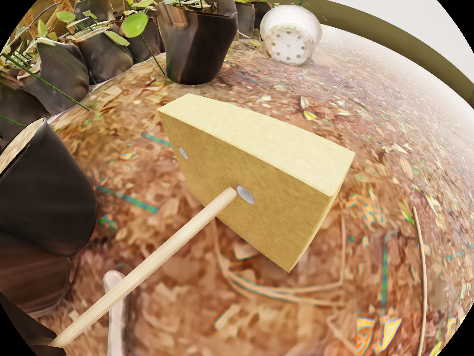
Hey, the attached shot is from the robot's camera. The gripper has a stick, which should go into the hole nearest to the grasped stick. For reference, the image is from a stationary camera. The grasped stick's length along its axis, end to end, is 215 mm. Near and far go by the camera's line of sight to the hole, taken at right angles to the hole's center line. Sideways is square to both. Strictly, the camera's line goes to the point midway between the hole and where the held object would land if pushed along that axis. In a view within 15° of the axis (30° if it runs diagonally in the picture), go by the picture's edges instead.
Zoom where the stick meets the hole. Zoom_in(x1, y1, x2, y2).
zoom_in(190, 150, 290, 250)
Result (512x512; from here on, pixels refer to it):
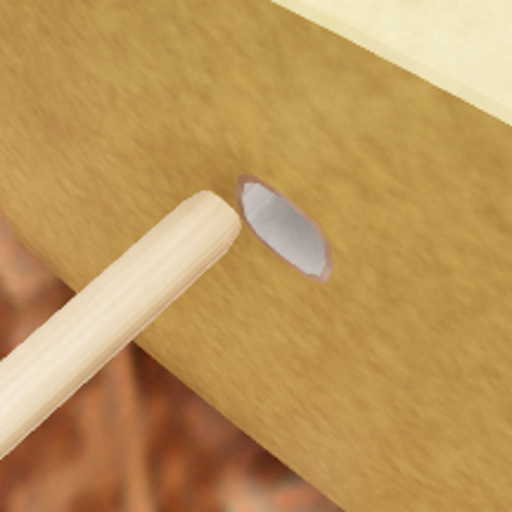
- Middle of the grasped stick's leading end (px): (221, 211)
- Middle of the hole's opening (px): (283, 229)
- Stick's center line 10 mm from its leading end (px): (135, 289)
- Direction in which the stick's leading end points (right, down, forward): [0.67, -0.59, 0.45]
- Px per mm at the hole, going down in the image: 11.5
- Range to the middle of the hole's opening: 8.2 cm

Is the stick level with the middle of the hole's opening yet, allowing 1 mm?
No
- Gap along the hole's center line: 3.8 mm
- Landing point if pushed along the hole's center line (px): (252, 183)
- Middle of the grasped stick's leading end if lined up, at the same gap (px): (253, 257)
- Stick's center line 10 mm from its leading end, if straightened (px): (135, 288)

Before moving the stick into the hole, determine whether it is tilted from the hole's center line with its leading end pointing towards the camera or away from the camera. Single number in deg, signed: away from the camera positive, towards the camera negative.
0
